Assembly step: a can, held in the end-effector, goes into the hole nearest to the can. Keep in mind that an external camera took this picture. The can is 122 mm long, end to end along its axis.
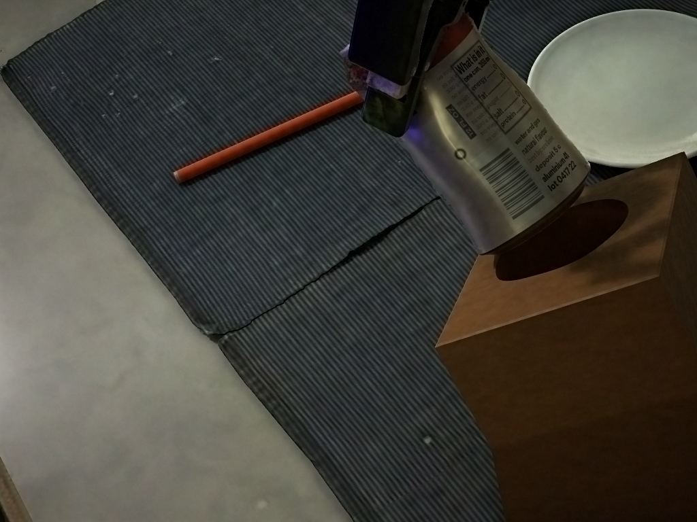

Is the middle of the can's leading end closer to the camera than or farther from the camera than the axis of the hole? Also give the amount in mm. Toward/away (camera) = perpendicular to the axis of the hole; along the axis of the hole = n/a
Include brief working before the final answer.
Leading end at x=539, y=219, hole at x=559, y=239
Gap along the axis ≈ 9.7 mm
Pushed straight in, it lands at x=548, y=236
Its miss has a component of 7.5 px farther from the camera
Scale that way ≈ 0.73 px/mm
Offset = 7.5 / 0.73 = 10.3 mm
Final answer: 10.3 mm farther
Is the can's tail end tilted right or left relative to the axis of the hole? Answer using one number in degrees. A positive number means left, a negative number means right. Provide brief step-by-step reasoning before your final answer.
Leading end at x=539, y=219
50 mm back along its center line: x=475, y=138
If it were straight, that would be at x=493, y=130
The difference has a component of 20.1 px left
At about 2.14 px/mm, that's 20.1 / 2.14 = 9.4 mm
Its tail end leans asin(9.4 / 50) = 11° that way, so its leading end points right
Final answer: 11
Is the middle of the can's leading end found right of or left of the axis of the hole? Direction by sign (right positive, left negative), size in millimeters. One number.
-3.9
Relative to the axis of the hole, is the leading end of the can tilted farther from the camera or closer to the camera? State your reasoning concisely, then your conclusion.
If it were straight, the can would be seen about 71° from end-on
It's seen about 77° from end-on
Its tail end leans 77 - 71 = 6° farther from the camera, so its leading end points closer to the camera
Final answer: closer
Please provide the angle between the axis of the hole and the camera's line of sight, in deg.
69
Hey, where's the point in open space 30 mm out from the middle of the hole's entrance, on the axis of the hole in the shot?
x=531, y=185
